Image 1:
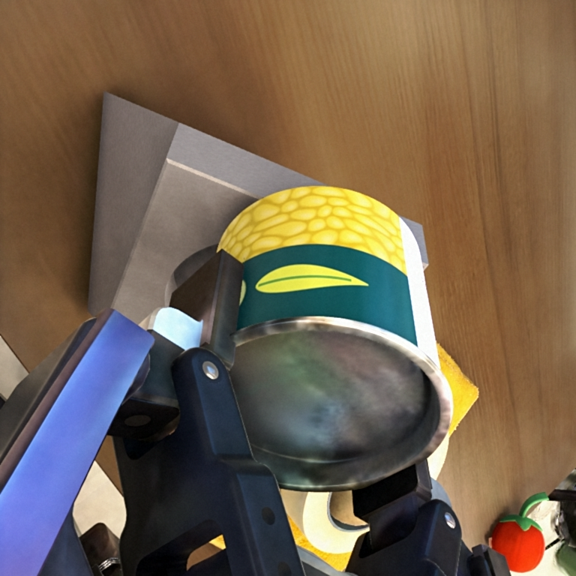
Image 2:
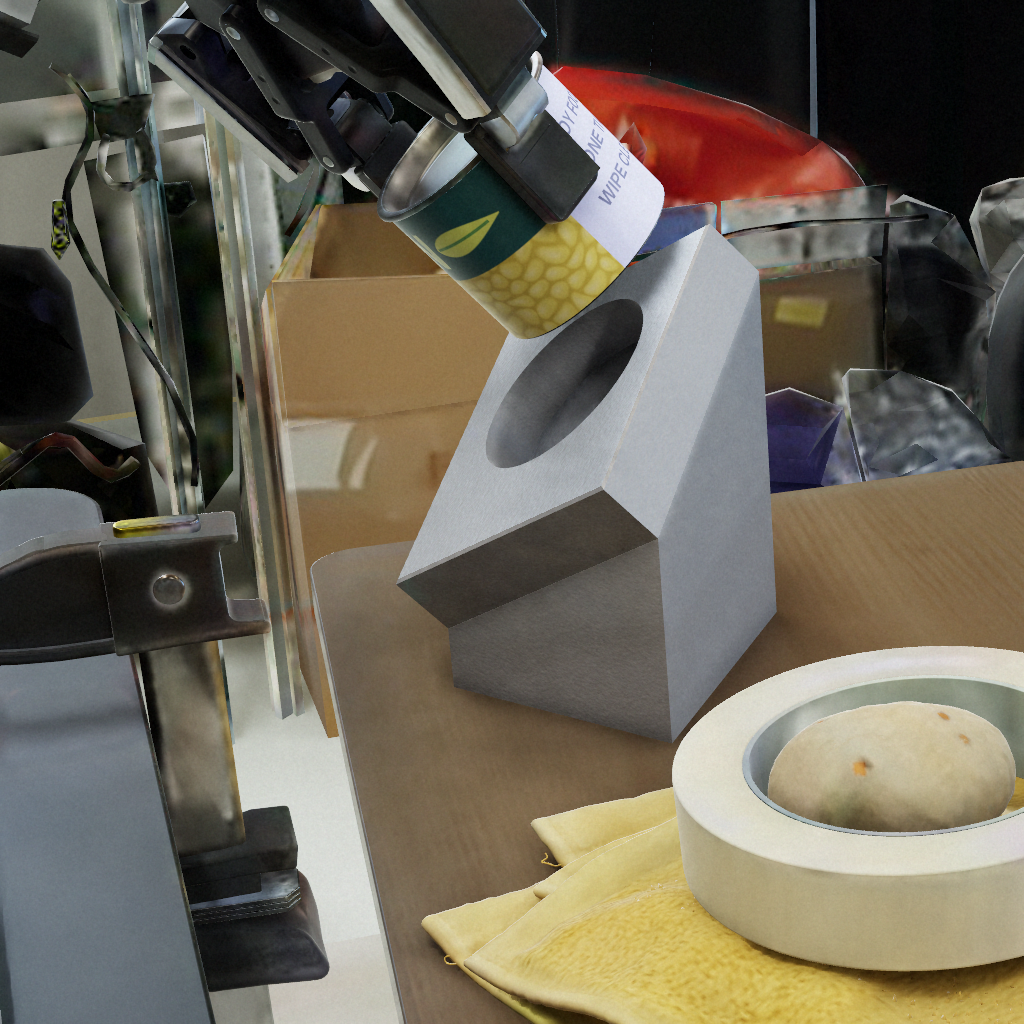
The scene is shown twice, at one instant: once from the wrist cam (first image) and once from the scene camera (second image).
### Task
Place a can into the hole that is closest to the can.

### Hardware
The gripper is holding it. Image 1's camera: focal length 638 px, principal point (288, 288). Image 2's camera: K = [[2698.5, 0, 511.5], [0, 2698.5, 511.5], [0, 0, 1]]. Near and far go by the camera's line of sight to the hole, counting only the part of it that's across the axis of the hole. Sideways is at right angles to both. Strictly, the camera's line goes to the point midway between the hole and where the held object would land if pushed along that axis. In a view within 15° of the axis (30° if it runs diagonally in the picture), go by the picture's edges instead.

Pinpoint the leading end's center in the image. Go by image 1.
(317, 272)
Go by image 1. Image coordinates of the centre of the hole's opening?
(253, 310)
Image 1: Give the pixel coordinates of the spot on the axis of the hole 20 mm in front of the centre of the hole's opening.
(248, 352)
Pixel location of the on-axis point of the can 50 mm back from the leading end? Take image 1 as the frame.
(314, 399)
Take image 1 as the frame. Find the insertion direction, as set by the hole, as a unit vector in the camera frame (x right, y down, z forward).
[0.06, -0.67, 0.74]
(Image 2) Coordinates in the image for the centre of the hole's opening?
(563, 382)
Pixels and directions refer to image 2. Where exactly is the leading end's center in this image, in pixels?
(587, 259)
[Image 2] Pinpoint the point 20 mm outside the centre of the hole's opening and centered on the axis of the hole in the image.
(515, 339)
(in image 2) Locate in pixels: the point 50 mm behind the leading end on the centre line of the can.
(470, 146)
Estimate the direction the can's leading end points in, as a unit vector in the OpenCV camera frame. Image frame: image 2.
[0.69, 0.63, 0.37]
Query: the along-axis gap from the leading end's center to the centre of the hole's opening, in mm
13.0 mm
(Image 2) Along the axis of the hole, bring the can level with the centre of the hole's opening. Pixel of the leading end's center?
(616, 287)
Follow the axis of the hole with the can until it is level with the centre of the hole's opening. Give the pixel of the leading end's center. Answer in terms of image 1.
(318, 246)
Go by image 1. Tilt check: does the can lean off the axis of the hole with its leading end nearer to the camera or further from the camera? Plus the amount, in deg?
Further, 1°
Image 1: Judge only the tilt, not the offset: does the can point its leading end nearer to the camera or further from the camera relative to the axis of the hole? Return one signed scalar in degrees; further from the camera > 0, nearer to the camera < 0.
1
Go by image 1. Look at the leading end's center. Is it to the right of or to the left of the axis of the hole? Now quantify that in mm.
Right, 19.9 mm
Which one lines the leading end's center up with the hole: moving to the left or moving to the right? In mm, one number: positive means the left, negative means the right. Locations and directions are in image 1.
19.9
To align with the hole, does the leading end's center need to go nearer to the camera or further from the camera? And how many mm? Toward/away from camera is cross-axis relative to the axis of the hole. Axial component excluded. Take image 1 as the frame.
Further, 31.9 mm
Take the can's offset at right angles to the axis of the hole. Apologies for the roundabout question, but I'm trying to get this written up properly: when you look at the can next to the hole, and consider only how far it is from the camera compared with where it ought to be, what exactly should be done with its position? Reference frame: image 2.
Move it closer to the camera
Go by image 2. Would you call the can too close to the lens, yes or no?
No
